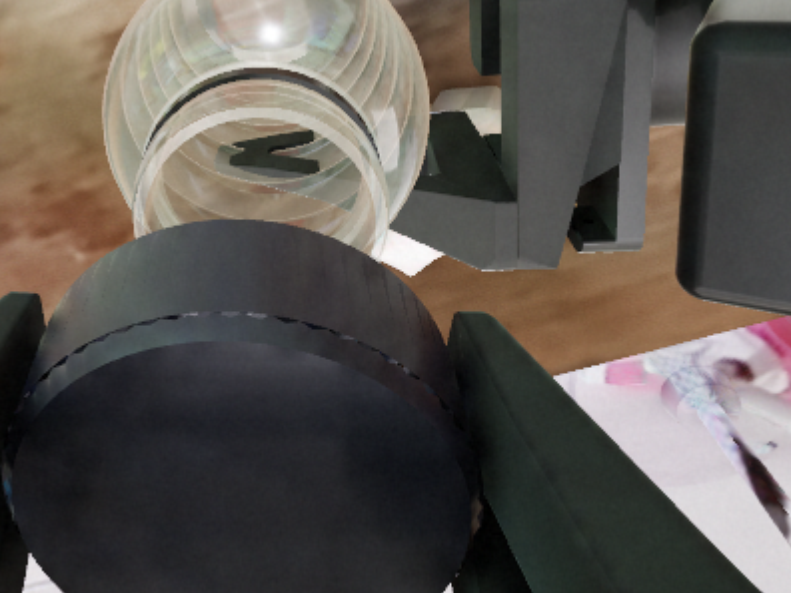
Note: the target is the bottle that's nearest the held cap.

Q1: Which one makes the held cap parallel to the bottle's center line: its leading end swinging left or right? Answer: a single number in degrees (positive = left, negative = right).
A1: 0
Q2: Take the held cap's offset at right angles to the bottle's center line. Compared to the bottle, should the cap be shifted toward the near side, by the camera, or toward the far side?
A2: Toward the far side, 3.7 mm.
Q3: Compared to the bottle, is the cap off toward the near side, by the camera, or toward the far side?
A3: Toward the near side, 3.7 mm.
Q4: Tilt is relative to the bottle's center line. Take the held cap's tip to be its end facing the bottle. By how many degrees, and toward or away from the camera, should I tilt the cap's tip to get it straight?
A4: 6 degrees, away from the camera.
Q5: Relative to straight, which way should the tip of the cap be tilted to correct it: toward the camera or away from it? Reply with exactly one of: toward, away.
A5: away
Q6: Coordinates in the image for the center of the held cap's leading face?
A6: (241, 393)
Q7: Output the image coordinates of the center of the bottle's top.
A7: (258, 227)
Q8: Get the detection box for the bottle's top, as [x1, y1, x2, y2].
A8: [133, 106, 388, 336]
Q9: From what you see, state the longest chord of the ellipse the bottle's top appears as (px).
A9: 255 px
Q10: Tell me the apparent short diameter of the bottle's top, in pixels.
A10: 228 px
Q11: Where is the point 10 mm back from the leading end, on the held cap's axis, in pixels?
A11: (236, 480)
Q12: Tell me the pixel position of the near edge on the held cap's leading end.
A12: (247, 217)
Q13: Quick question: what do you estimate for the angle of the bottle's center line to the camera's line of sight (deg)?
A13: 26 degrees
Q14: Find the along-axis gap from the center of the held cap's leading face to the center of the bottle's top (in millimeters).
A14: 42.8 mm
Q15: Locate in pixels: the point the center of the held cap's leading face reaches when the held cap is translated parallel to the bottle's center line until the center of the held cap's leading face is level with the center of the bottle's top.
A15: (251, 203)
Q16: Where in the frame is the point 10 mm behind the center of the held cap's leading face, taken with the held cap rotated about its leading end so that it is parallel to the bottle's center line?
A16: (237, 470)
